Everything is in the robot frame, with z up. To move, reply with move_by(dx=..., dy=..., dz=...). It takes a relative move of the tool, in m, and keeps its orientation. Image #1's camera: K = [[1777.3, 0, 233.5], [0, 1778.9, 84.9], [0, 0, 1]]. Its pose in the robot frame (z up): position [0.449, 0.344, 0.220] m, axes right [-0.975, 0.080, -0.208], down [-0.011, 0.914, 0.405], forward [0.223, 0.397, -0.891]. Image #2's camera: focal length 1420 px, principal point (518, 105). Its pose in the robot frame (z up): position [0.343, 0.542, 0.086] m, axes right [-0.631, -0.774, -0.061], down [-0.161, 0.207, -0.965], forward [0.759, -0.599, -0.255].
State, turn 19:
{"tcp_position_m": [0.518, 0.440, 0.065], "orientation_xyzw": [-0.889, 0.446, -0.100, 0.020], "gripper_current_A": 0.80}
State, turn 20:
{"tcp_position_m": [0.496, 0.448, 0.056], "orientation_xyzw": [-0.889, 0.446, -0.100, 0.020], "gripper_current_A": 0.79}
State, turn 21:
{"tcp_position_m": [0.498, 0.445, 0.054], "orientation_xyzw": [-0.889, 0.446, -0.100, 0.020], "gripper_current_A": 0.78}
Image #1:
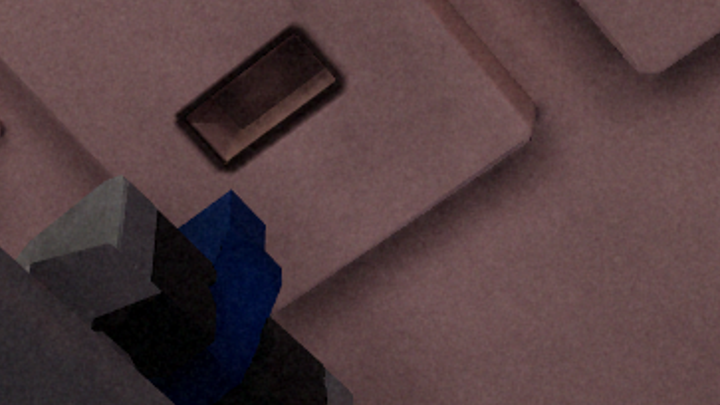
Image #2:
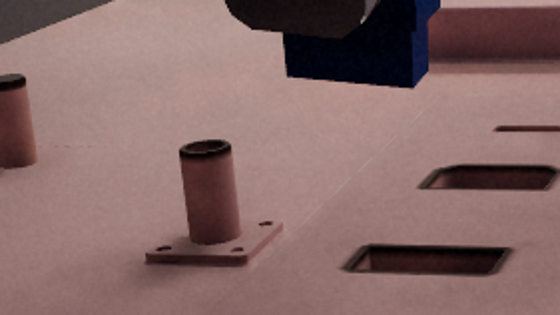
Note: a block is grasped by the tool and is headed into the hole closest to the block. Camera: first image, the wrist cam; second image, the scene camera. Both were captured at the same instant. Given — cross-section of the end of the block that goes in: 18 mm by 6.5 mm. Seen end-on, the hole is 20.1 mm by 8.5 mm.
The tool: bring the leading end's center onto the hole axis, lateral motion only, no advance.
move_by(dx=-0.003, dy=-0.007, dz=0.000)

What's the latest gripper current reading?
0.78 A
